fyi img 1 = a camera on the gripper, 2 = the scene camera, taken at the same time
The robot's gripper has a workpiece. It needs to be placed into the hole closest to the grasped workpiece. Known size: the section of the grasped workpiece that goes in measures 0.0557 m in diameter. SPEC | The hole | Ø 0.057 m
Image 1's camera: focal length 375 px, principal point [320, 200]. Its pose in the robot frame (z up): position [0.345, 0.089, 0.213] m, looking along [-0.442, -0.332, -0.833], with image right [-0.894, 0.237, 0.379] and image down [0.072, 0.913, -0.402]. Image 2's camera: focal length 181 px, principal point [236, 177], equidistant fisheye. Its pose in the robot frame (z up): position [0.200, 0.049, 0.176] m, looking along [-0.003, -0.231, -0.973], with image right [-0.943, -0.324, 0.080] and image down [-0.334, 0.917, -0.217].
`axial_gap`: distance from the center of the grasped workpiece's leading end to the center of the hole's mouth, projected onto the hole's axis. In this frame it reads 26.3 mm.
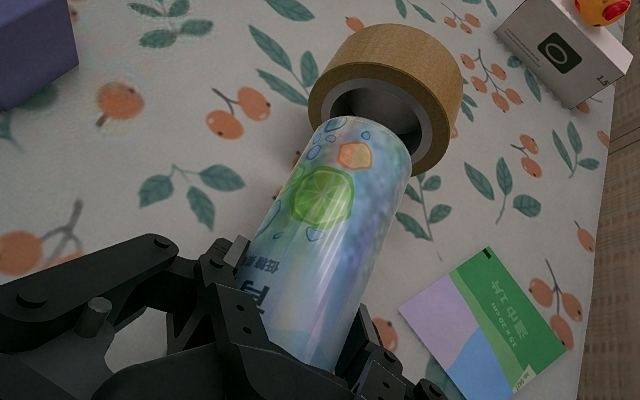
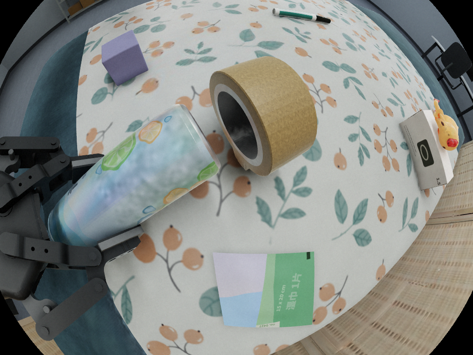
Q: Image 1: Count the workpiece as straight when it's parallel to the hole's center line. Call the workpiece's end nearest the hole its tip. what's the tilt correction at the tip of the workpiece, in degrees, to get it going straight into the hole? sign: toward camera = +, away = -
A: -6°
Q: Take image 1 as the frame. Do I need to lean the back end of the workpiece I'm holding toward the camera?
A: Yes.
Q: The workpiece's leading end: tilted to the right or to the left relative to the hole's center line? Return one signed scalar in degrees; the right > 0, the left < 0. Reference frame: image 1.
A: 0
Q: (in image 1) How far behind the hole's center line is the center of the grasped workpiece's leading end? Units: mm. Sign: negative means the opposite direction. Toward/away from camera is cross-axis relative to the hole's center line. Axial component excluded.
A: -9.2
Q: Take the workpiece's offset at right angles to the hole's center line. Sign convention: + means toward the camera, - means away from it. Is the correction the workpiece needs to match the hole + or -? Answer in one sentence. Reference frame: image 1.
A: The correction is -.
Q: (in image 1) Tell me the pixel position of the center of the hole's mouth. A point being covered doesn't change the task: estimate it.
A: [374, 128]
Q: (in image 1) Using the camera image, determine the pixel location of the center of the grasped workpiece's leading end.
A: [364, 149]
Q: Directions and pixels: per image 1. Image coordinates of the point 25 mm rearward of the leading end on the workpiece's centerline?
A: [347, 185]
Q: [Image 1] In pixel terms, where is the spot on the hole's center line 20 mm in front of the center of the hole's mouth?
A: [363, 151]
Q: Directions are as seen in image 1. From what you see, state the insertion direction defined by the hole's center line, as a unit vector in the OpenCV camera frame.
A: [0.39, -0.75, 0.54]
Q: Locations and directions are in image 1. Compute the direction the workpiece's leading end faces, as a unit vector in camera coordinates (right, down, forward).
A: [0.41, -0.80, 0.44]
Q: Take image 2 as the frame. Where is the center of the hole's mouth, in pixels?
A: [235, 126]
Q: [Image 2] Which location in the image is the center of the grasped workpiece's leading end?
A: [202, 134]
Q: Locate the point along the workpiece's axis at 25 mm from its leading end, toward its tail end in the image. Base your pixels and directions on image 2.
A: [171, 154]
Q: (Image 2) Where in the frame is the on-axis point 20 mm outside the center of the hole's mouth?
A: [212, 138]
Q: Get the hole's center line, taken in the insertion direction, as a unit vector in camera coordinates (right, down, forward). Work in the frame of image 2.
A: [0.85, -0.49, 0.18]
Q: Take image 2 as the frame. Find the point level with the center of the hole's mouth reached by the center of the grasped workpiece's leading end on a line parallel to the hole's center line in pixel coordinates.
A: [235, 118]
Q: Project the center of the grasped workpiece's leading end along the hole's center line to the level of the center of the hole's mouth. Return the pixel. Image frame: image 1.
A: [379, 118]
